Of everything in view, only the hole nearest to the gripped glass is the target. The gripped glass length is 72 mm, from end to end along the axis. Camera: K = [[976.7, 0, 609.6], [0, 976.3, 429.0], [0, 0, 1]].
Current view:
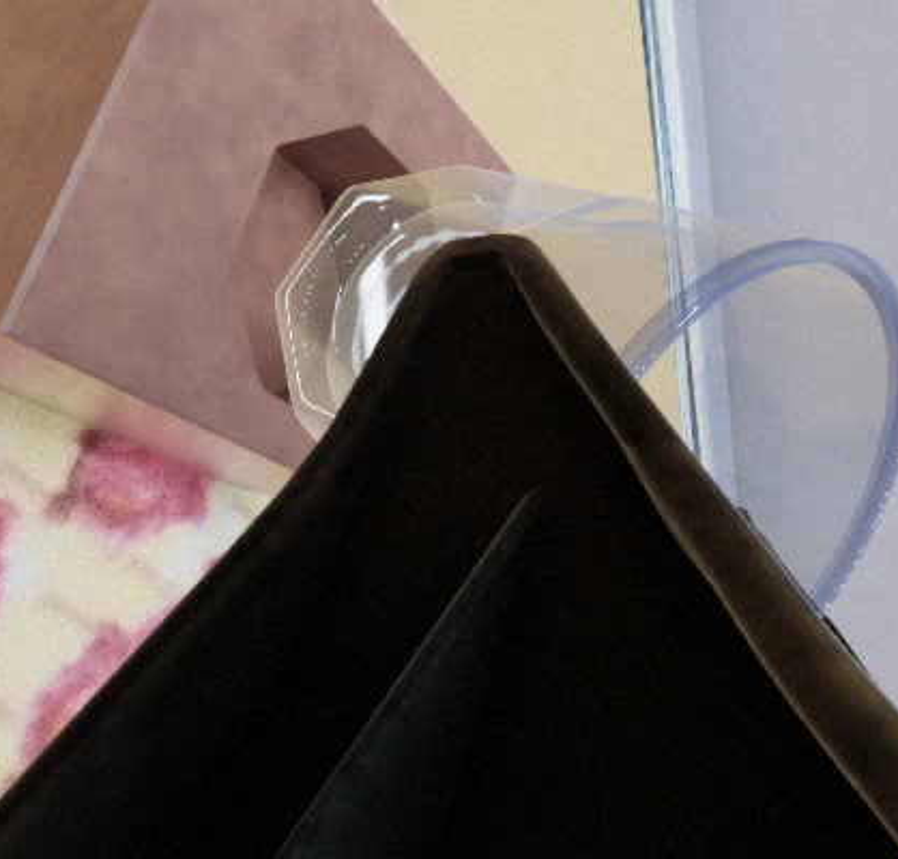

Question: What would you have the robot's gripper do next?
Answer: Swing the gripped glass's rear end 16° up in the image and 18° farther from the camera, pivoting on its leading end. Move the gripped glass 4.8 mm up in the image and 13.4 mm farther from the camera. Then slide it straight in.
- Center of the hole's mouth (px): (352, 280)
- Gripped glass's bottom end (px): (413, 313)
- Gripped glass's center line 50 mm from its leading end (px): (620, 438)
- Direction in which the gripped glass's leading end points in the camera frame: [-0.66, -0.40, 0.64]
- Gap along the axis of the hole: 25.0 mm
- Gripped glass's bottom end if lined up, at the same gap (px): (464, 288)
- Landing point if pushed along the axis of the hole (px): (297, 303)
